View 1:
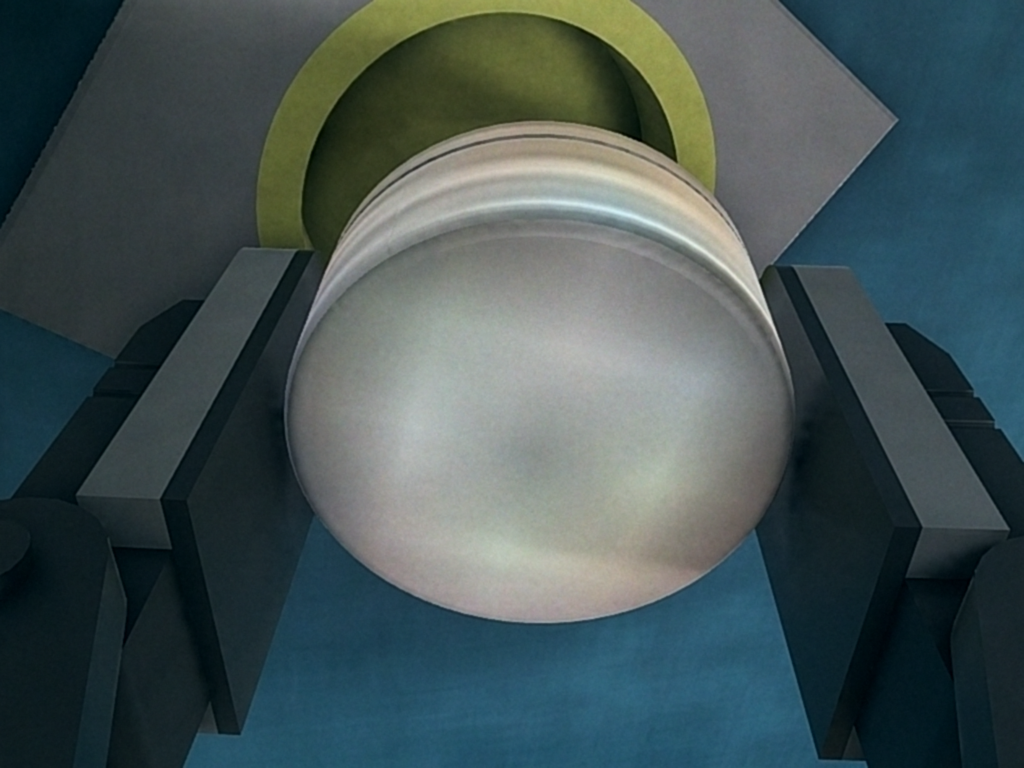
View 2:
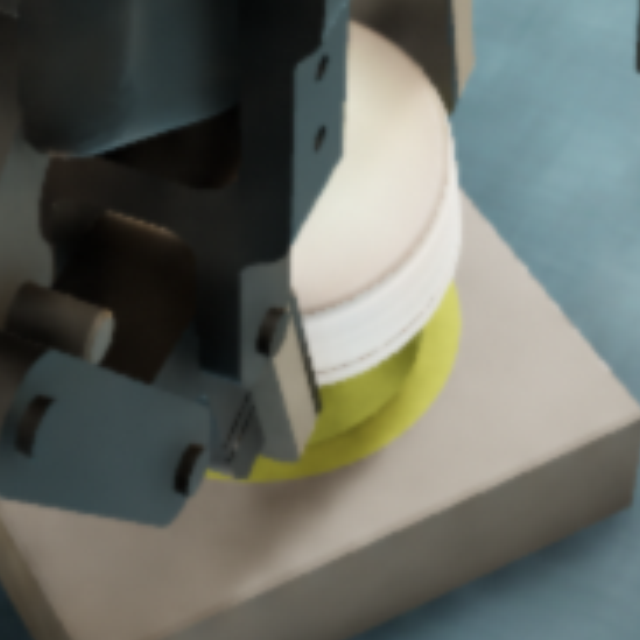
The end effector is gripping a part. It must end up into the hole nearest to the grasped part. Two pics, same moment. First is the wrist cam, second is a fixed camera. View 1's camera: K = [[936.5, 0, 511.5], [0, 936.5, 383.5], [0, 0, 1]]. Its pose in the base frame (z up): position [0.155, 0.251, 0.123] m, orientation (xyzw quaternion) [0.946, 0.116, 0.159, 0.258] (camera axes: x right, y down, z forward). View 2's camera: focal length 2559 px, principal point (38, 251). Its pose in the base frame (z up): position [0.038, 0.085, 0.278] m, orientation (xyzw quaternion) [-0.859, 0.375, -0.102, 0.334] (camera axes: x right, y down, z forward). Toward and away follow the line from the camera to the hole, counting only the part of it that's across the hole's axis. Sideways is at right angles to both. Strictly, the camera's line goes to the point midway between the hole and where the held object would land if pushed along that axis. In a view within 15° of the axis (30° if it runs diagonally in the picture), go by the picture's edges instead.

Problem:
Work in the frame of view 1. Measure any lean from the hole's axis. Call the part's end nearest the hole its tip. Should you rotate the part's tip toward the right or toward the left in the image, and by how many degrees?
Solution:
Toward the left, 14°

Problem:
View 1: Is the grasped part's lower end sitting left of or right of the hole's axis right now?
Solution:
left

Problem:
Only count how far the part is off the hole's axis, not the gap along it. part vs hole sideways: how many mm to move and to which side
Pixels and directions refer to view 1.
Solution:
2.3 mm, right

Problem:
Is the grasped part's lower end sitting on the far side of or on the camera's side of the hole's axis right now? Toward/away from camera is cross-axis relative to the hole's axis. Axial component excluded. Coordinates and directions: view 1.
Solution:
far side

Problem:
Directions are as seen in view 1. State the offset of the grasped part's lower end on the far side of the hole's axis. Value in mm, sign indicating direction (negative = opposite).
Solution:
3.8
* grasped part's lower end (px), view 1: (538, 332)
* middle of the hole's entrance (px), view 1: (497, 215)
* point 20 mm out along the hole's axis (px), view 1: (548, 298)
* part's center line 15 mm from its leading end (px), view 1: (537, 425)
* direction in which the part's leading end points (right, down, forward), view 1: [0.03, -0.55, 0.83]
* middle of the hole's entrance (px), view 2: (254, 315)
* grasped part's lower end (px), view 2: (286, 231)
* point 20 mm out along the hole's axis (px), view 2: (252, 208)
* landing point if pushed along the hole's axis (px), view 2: (286, 327)
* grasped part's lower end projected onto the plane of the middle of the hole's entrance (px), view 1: (495, 253)
